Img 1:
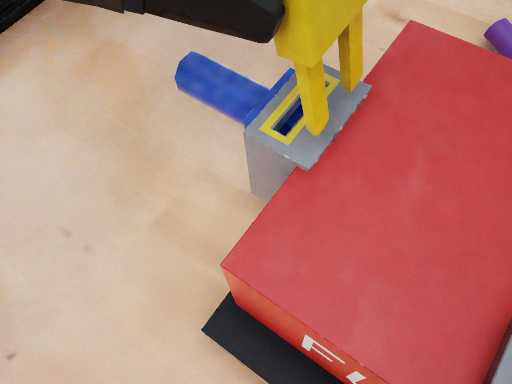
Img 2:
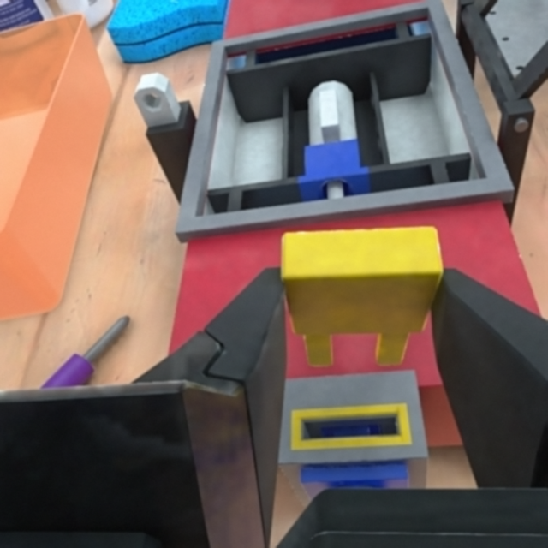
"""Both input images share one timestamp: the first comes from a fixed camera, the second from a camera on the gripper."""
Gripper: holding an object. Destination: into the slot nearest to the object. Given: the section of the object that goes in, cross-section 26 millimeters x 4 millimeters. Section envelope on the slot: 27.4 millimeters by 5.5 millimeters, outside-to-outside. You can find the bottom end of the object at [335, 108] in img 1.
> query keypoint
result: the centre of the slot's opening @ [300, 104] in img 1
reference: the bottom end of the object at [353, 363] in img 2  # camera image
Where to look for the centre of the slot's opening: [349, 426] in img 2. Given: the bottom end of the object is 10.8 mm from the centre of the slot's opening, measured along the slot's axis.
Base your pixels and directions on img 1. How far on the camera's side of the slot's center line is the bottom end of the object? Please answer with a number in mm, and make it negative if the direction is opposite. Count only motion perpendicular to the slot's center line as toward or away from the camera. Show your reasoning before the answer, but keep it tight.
Img 1: lower end at [335, 108], slot at [300, 104]
Img 2: lower end at [353, 363], slot at [349, 426]
Let g be the gap along the axis, d the offset away from img 1's camera, and s the offset to the right in img 1
s ≈ 11.6 mm
In img 1 it looks -0.9 mm out along the axis: 0.64 g + 0.76 d - 0.05 s = -0.9
In img 2 it looks 5.8 mm across the axis (right is positive): -0.96 d - 0.29 s = 5.8
Solving: g = 10.8 mm, d = -9.5 mm
=> 9.5
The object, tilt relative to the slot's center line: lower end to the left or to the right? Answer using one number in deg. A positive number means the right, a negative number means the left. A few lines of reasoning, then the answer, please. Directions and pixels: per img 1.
Lower end at [335, 108]
30 mm back along its center line: [329, 32]
If it were straight, that would be at [350, 30]
The difference has a component of 20.9 px to the left
At about 4.04 px/mm, that's 20.9 / 4.04 = 5.2 mm
Its top leans asin(5.2 / 30) = 10° that way, so its lower end points to the right
=> 10
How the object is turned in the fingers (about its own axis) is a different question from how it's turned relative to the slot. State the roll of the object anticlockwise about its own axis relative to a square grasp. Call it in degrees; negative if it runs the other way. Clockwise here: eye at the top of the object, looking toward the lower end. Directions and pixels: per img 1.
-1
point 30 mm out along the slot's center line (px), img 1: [305, 35]
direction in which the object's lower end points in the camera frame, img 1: [0.22, 0.47, 0.86]
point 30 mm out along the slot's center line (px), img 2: [337, 379]
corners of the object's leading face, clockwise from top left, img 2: [311, 359], [396, 358], [397, 366], [311, 367]
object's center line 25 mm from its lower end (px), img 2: [355, 328]
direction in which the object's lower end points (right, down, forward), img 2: [0.12, 0.50, 0.86]
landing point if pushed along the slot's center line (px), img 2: [357, 379]
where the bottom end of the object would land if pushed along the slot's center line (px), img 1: [332, 129]
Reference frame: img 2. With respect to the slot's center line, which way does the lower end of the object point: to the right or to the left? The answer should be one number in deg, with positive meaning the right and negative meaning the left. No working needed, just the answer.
-4
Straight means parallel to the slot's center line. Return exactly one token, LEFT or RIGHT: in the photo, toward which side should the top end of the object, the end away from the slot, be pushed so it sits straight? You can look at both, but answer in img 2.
LEFT
